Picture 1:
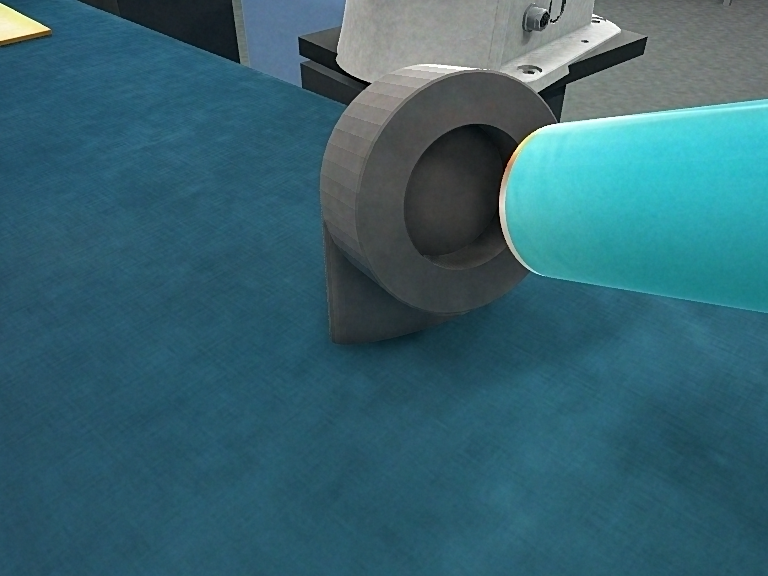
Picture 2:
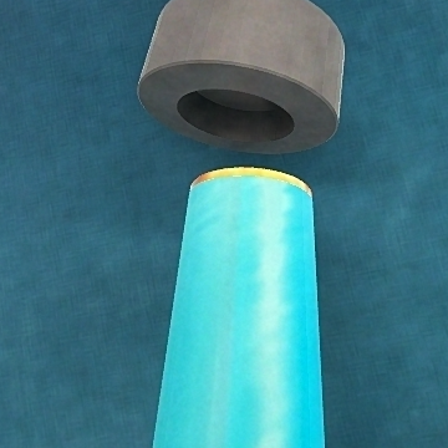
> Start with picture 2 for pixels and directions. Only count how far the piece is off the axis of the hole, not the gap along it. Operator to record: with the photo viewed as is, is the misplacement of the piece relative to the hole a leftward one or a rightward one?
Rightward

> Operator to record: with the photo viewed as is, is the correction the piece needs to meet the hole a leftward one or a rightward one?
Leftward

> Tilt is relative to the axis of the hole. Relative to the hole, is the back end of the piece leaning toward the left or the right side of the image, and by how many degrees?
Toward the right side, 6 degrees

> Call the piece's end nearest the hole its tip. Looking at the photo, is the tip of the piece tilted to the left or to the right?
To the left.

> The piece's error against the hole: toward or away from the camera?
Toward

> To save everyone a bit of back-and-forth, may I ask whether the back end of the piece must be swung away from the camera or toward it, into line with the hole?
Away

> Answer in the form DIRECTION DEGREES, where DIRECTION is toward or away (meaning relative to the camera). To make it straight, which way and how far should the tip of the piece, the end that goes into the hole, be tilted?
toward 11
